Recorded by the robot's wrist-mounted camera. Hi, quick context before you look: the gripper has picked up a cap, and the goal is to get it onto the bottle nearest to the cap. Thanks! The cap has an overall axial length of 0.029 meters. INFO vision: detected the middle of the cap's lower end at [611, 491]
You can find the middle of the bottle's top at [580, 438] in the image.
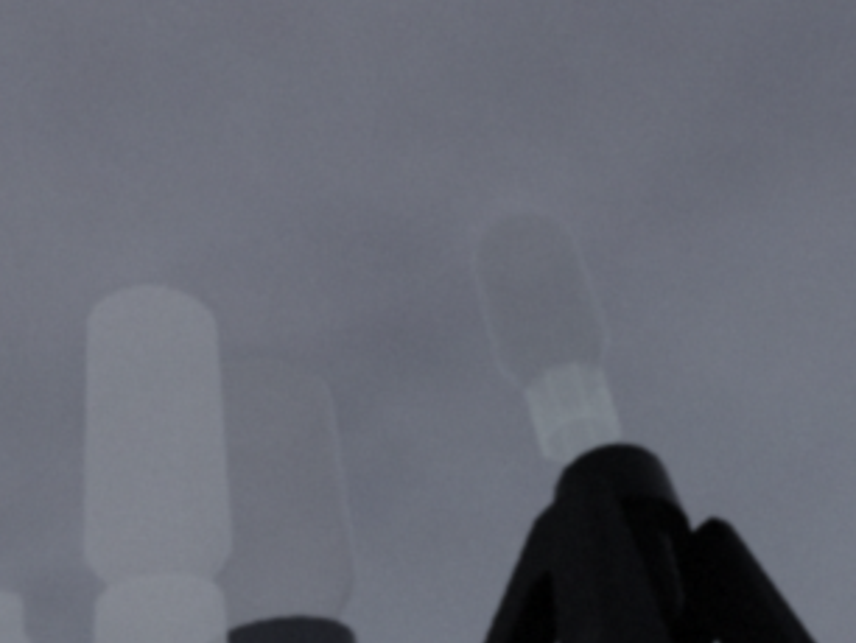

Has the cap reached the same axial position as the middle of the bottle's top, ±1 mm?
no
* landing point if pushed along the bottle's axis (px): [593, 433]
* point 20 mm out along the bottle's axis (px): [612, 543]
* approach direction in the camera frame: [-0.28, -0.81, 0.52]
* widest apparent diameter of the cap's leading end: 118 px
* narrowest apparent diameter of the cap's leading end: 91 px
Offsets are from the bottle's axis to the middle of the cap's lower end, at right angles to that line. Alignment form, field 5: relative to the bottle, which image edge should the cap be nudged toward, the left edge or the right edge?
Left edge
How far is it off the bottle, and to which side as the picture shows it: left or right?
2.3 mm to the right
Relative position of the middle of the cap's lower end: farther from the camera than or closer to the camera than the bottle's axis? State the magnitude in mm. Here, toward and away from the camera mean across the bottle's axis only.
closer, 0.2 mm
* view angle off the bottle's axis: 56.2 degrees
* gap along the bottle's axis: 11.4 mm
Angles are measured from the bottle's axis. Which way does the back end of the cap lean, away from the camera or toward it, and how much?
Toward the camera, 21.2 degrees.
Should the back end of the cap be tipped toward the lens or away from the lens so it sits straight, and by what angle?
Away from the lens, 21.2°
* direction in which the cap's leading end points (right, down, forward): [-0.23, -0.57, 0.79]
